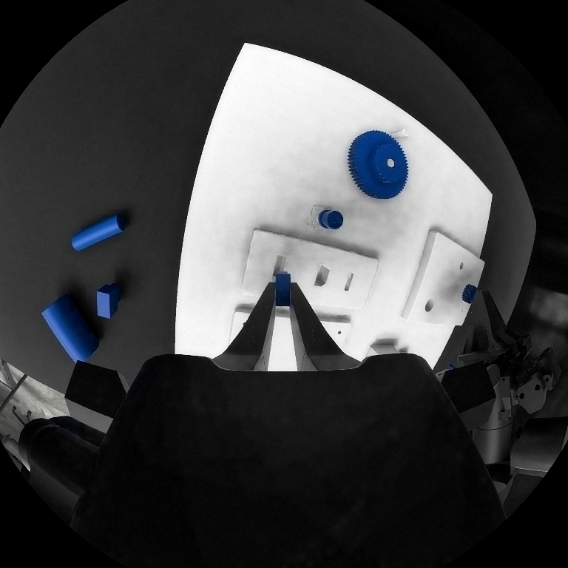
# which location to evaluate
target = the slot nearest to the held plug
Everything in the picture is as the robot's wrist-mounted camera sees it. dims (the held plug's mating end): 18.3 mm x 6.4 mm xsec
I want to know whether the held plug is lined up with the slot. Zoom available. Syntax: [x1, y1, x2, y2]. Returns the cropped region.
[240, 210, 340, 310]
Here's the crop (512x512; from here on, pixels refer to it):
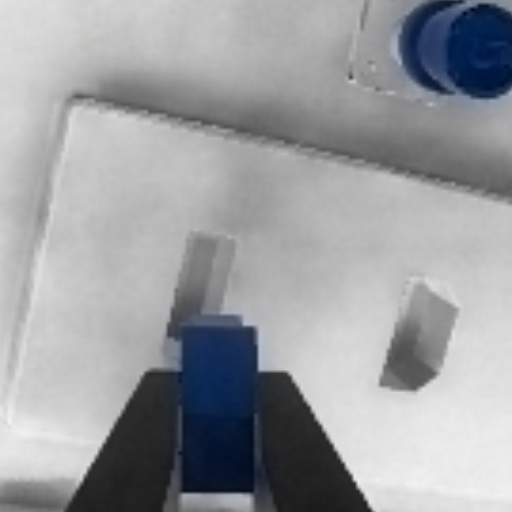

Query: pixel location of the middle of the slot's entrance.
(200,297)

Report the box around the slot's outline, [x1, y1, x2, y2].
[160, 229, 240, 362]

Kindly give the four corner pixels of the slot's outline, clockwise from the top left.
(191,229), (240,239), (208,362), (160,354)

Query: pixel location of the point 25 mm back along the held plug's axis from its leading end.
(217,451)

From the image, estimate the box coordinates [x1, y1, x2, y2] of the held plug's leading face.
[189, 314, 241, 443]

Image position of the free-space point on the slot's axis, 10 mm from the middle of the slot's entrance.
(216,315)

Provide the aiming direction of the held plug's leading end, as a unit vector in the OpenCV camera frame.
[-0.02, -0.32, 0.95]

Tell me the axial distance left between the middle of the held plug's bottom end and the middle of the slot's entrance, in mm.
18.9 mm

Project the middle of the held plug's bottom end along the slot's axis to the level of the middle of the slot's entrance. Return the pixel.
(184,338)

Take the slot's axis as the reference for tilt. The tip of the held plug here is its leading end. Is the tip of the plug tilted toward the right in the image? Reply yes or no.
yes

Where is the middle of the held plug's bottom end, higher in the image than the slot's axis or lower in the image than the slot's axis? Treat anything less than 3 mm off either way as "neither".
lower

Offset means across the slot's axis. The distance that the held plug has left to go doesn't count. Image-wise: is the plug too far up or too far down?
Too far down

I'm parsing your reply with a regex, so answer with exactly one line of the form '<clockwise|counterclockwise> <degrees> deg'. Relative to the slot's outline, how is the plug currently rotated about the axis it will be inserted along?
counterclockwise 12 deg

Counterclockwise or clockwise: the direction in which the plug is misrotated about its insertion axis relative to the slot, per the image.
counterclockwise
